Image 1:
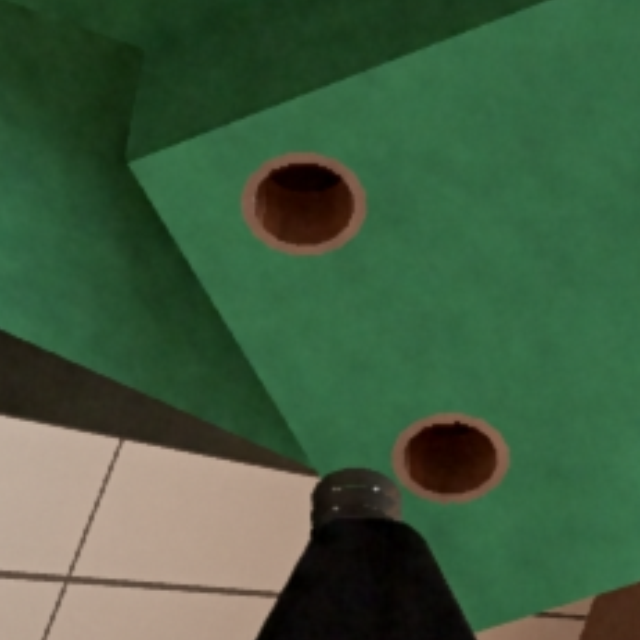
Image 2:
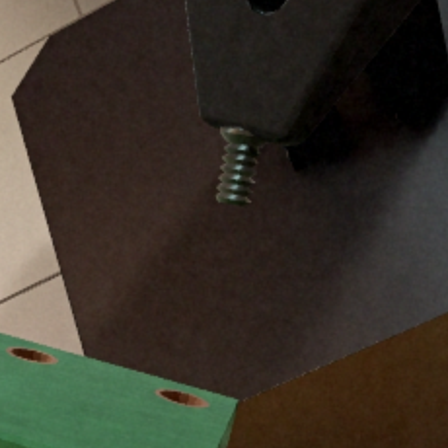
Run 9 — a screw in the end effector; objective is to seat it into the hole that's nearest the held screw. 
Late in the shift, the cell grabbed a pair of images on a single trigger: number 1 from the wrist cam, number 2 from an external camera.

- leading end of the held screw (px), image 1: [356, 491]
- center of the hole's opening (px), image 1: [303, 204]
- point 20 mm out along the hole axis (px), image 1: [293, 411]
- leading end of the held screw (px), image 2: [231, 204]
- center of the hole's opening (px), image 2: [182, 398]
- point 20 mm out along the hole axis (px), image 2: [216, 263]
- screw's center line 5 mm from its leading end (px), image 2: [239, 166]
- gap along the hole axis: 28.6 mm
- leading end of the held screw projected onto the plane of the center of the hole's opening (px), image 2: [180, 404]
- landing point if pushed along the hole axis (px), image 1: [360, 178]
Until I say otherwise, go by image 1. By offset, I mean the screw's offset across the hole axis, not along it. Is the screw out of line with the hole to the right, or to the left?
right
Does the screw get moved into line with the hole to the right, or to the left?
left
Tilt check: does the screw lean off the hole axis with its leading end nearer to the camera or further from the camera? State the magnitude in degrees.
nearer, 4 degrees
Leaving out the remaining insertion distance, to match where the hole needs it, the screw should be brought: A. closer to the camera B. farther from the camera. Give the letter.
B
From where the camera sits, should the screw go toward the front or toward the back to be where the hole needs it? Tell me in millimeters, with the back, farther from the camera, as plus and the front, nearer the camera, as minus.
+2.2 mm
